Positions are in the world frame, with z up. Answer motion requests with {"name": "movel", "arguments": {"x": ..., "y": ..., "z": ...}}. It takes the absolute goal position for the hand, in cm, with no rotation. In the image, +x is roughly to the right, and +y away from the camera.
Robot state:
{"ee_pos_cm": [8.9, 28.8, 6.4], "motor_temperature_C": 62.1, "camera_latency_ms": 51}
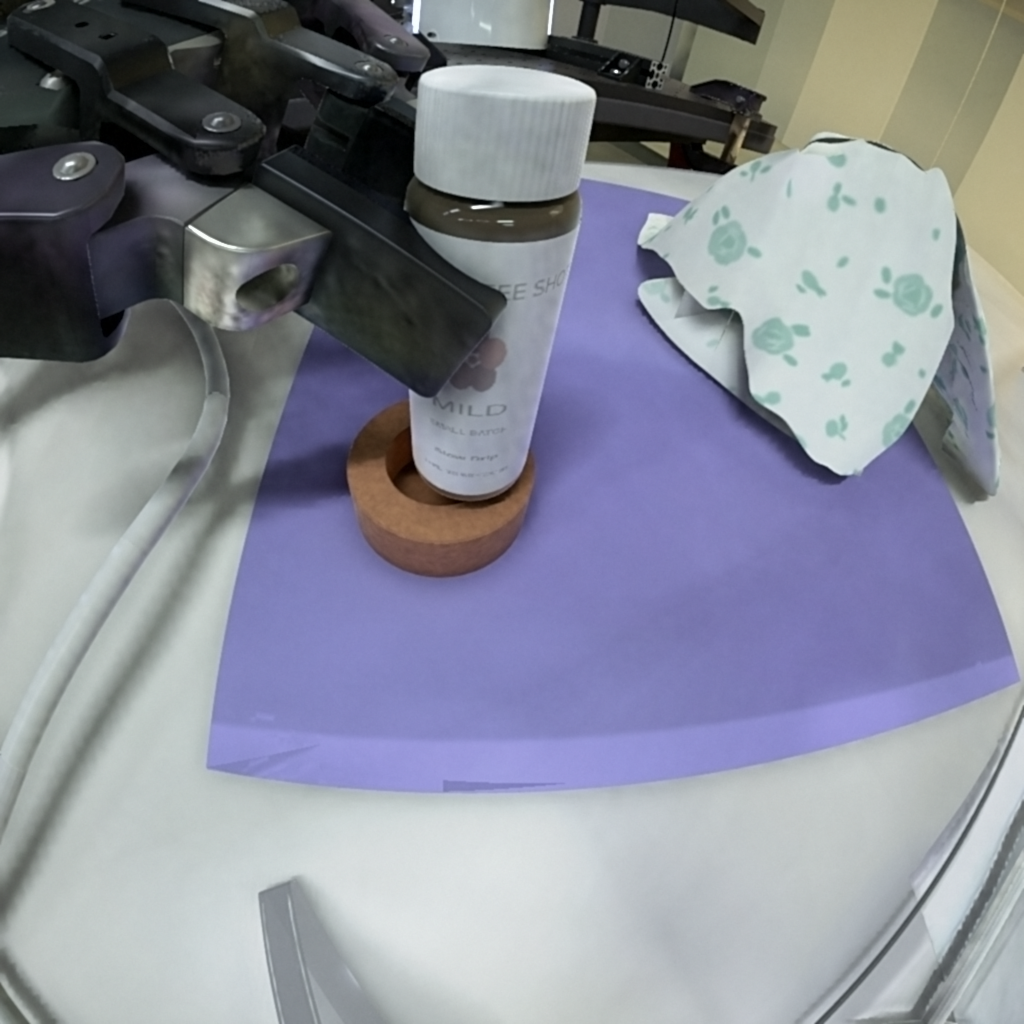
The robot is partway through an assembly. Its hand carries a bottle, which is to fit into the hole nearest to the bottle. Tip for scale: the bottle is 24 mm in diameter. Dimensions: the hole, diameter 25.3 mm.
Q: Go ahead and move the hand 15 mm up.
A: {"name": "movel", "arguments": {"x": 8.9, "y": 28.8, "z": 7.9}}
